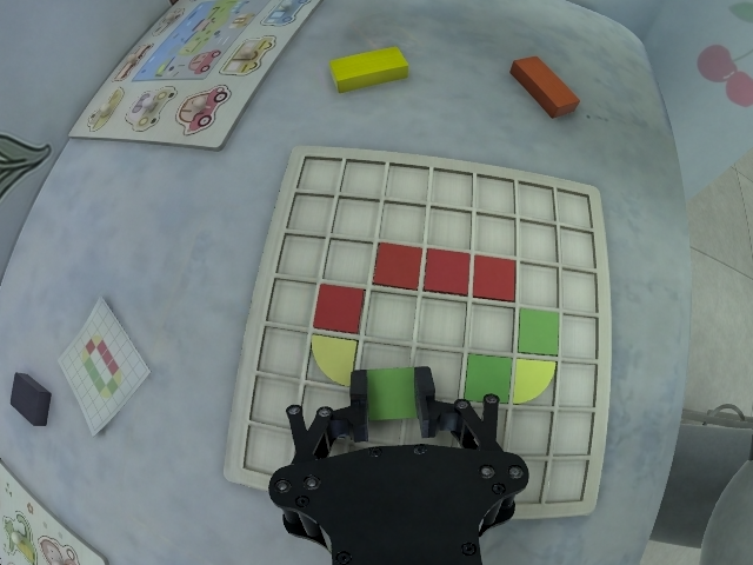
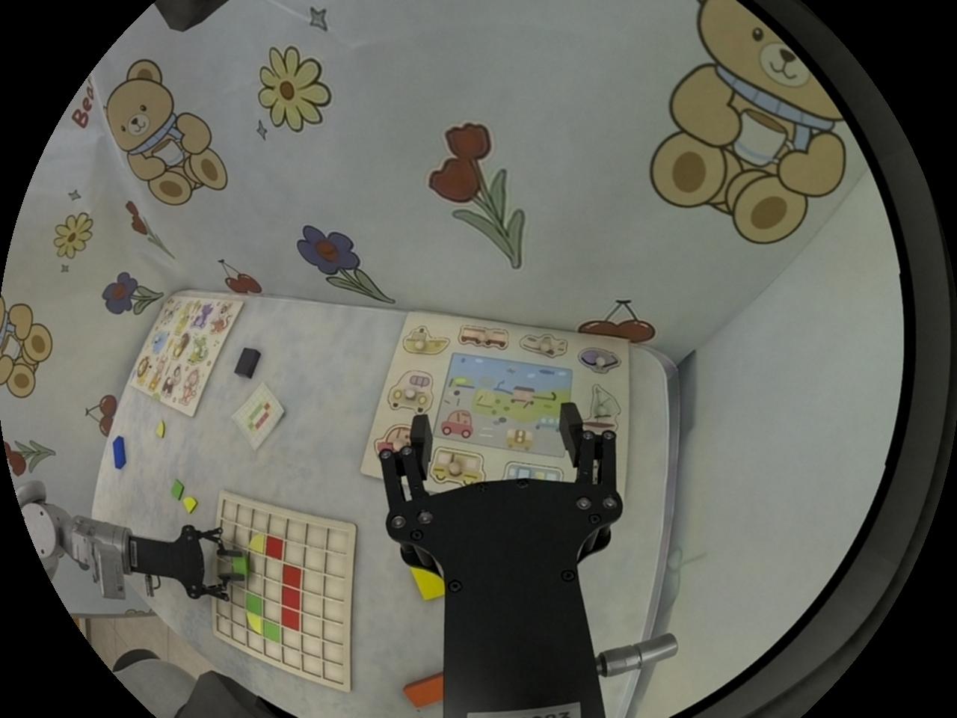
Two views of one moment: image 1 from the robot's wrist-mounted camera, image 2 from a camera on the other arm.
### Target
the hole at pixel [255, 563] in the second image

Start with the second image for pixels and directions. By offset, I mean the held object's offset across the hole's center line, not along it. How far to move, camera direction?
14 mm toward the camera.

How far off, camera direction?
14 mm too far from the camera.

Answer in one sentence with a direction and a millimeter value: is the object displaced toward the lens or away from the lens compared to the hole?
It is displaced 14 mm away from the lens.

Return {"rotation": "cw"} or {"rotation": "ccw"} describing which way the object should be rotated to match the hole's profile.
{"rotation": "cw"}

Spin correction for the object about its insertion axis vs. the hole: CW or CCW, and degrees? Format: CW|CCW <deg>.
CW 11

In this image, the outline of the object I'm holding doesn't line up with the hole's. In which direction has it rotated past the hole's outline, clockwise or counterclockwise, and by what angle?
Counterclockwise, 11°.
